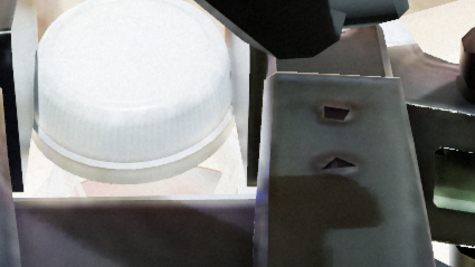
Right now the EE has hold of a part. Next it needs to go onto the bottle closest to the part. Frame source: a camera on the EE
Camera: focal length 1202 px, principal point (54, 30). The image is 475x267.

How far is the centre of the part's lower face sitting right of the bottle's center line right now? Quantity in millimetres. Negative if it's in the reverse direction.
-1.8
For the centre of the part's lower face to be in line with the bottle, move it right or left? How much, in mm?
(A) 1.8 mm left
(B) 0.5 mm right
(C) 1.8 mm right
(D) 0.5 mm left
C
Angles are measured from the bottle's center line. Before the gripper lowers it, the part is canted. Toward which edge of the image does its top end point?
Right
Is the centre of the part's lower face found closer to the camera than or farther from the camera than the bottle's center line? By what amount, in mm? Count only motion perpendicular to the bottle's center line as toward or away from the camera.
Farther, 6.0 mm
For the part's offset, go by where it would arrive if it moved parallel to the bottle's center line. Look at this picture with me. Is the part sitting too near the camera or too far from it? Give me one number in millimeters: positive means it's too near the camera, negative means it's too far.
-6.0 mm
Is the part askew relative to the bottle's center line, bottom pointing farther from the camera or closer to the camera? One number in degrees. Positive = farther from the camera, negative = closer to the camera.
-11
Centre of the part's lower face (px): (131, 107)
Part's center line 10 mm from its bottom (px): (129, 55)
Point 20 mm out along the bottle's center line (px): (142, 79)
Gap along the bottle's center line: 4.9 mm
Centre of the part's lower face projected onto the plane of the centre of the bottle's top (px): (133, 126)
